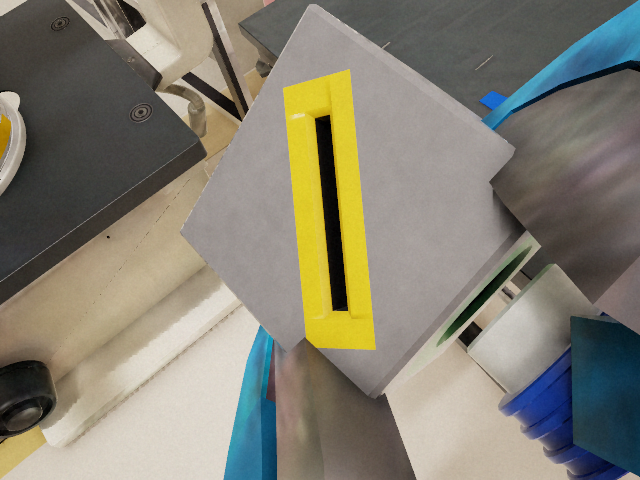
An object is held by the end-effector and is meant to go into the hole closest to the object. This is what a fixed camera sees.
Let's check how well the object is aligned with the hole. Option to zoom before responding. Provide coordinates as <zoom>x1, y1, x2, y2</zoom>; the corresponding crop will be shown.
<zoom>390, 170, 630, 410</zoom>
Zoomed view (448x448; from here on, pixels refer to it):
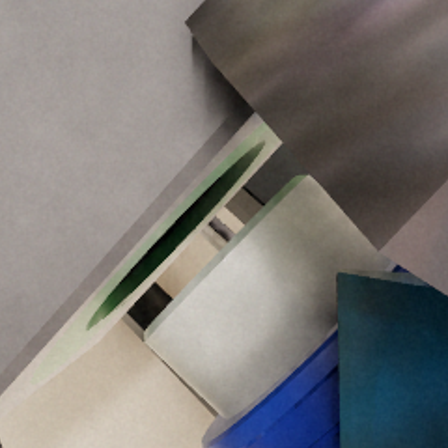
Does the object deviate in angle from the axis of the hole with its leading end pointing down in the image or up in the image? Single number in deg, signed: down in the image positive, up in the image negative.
-0.4
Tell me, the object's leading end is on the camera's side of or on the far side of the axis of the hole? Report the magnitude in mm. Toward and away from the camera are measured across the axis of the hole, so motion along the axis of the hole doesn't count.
Can't tell exactly from this view: probably between 10.0 mm to the camera's side and 7.0 mm to the far side. I'd look again from closer, or from another side.
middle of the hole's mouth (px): [173, 236]
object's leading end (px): [219, 255]
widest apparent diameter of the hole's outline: 248 px
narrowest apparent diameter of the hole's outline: 16 px
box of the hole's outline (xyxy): [88, 143, 260, 324]
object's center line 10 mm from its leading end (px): [278, 306]
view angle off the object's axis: 88.7°
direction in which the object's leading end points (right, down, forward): [-0.67, -0.65, 0.36]
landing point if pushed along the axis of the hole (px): [185, 225]
